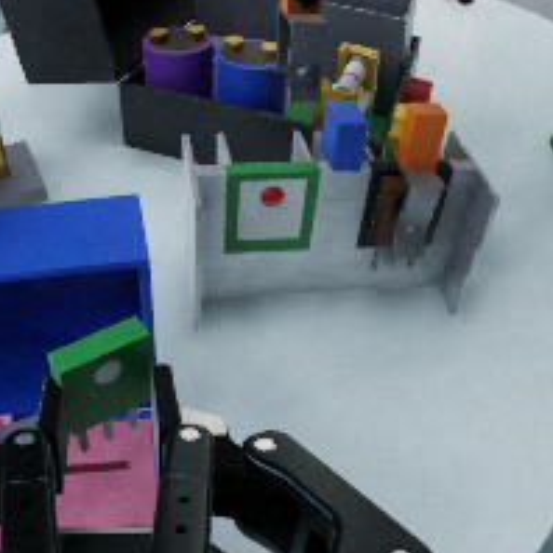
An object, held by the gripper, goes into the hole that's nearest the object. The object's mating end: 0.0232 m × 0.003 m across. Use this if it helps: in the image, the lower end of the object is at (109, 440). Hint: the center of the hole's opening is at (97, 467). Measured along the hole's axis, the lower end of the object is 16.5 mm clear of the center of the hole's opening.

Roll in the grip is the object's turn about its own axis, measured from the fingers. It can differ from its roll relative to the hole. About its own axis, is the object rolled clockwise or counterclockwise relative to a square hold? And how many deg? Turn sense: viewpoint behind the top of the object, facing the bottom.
counterclockwise, 27°
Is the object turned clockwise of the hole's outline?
No.
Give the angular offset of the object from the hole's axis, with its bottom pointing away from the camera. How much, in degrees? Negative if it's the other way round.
-1
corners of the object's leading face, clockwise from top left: (81, 450), (134, 425), (136, 429), (83, 454)
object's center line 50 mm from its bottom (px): (99, 352)
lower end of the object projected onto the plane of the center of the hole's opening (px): (112, 462)
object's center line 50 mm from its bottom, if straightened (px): (95, 354)
